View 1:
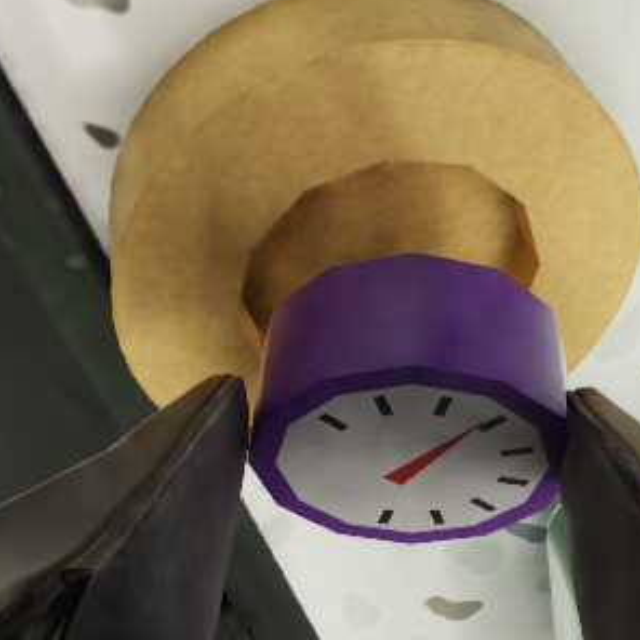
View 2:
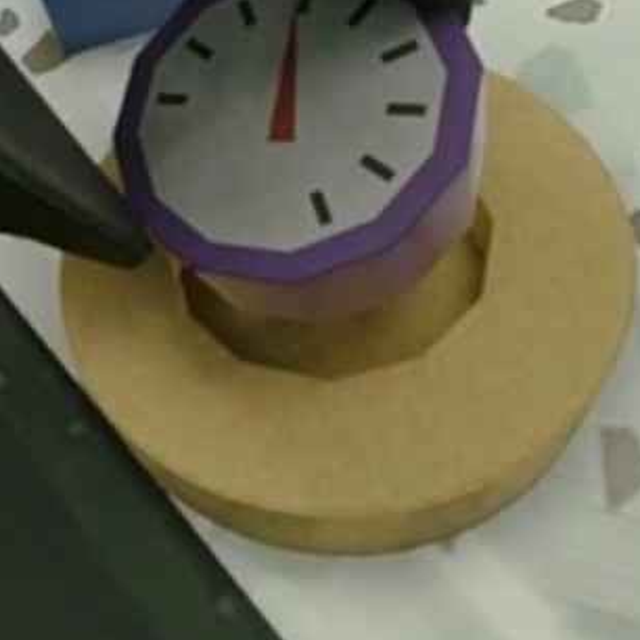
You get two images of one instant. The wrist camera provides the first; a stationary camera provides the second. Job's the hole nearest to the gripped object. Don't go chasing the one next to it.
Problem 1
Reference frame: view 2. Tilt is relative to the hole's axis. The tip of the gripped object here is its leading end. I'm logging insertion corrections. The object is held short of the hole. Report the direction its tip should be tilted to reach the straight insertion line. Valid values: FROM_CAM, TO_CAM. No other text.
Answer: TO_CAM
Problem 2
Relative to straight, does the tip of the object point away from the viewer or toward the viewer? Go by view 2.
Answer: away
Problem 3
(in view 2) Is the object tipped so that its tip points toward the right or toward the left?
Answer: Its tip points toward the right.
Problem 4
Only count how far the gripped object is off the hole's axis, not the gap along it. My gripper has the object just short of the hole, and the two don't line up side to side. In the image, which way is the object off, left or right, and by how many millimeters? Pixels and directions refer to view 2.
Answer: Left, 1 mm
